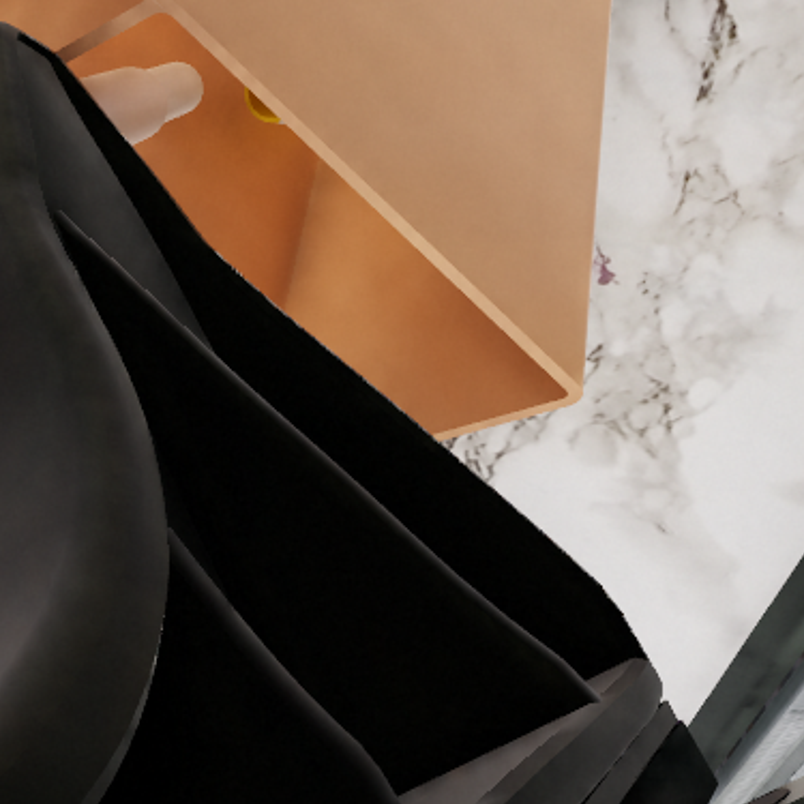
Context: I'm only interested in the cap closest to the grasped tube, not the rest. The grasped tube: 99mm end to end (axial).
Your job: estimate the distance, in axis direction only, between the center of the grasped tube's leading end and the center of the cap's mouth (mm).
25.1 mm
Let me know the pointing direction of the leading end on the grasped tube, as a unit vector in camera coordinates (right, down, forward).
[0.15, -0.21, 0.97]
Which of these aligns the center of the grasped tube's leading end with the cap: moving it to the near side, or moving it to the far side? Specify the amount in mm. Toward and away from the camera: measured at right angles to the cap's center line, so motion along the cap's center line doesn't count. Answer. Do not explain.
near side, 3.3 mm
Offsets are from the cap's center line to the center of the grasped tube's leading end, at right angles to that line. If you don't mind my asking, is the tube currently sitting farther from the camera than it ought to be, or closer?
farther
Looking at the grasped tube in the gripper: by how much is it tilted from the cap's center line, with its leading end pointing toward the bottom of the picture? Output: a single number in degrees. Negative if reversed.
-5
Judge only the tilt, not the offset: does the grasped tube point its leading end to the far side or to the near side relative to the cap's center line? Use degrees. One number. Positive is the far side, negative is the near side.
+16
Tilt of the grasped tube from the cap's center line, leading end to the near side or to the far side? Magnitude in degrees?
far side, 16°
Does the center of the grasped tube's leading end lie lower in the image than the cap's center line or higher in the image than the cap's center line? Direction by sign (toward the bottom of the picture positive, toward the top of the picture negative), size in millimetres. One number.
-0.5
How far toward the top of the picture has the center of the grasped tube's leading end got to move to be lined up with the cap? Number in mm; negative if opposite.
-0.5
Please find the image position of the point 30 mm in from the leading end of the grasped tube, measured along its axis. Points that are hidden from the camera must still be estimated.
(123, 107)
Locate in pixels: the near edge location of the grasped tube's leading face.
(203, 87)
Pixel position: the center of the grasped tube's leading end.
(177, 87)
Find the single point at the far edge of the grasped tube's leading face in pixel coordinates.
(152, 88)
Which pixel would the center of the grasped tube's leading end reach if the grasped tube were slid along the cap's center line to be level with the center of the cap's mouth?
(253, 88)
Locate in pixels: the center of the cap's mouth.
(271, 92)
